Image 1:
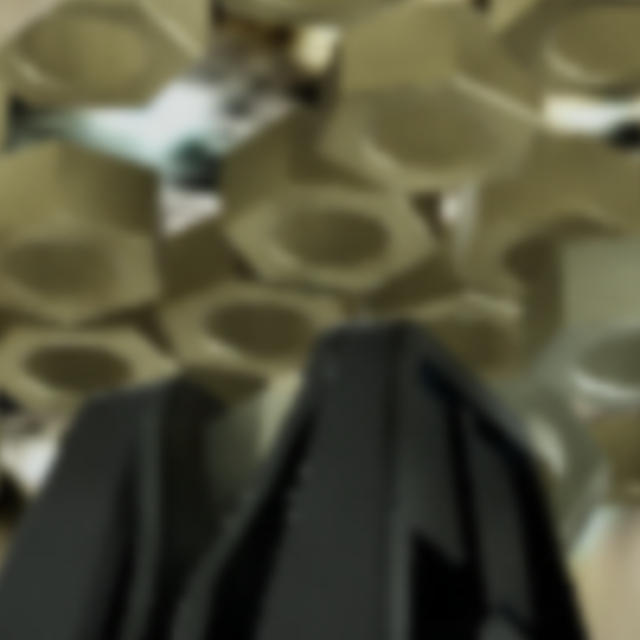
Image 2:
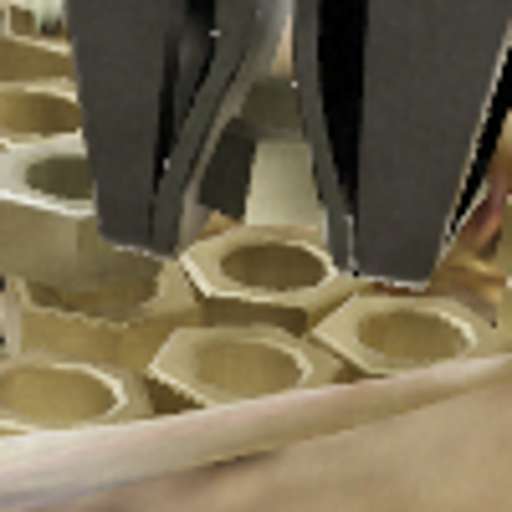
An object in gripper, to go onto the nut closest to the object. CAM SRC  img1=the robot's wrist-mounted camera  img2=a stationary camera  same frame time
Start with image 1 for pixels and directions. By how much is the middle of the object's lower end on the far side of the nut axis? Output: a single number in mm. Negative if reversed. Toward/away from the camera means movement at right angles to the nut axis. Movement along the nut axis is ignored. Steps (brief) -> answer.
Image 1: leading end at (317, 429), nut at (329, 242)
Image 2: leading end at (267, 191), nut at (246, 364)
Let g be the gap along the axis, d the offset away from image 1's camera, and s the offset to the right in image 1
s ≈ -0.3 mm
In image 1 it looks 7.1 mm out along the axis: 0.88 g + 0.48 d = 7.1
In image 2 it looks 0.1 mm across the axis (right is positive): 0.6 d - 0.8 s = 0.1
Solving: g = 8.2 mm, d = -0.2 mm
=> -0.2

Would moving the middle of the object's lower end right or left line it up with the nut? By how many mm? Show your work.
Leading end at (317, 429), nut at (329, 242)
Gap along the axis ≈ 8.2 mm
Pushed straight on, it lands at (323, 239)
Its miss has a component of 6.2 px left
Scale that way ≈ 24.81 px/mm
Offset = 6.2 / 24.81 = 0.2 mm
=> Right, 0.2 mm

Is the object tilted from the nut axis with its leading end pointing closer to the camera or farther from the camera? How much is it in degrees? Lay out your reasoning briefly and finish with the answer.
If it were straight, the object would be seen about 64° from end-on
It's seen about 69° from end-on
Its rear end leans 69 - 64 = 5° farther from the camera, so its leading end points closer to the camera
=> Closer, 5°
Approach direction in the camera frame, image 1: [0.01, -0.76, 0.65]
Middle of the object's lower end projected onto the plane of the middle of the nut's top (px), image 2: (247, 367)
